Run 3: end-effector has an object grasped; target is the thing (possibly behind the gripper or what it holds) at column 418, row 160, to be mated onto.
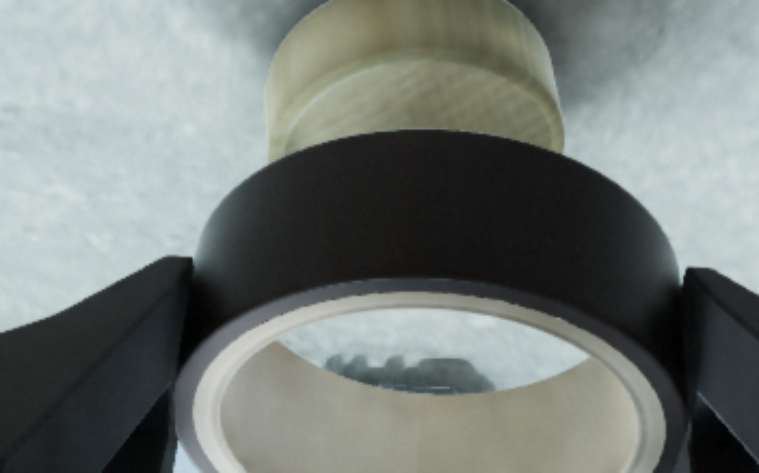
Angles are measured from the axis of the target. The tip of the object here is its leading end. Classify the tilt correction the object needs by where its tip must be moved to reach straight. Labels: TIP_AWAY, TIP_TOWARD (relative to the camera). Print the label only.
TIP_AWAY
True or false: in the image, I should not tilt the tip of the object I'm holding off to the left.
False
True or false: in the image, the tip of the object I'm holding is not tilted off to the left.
True
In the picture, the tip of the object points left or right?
right
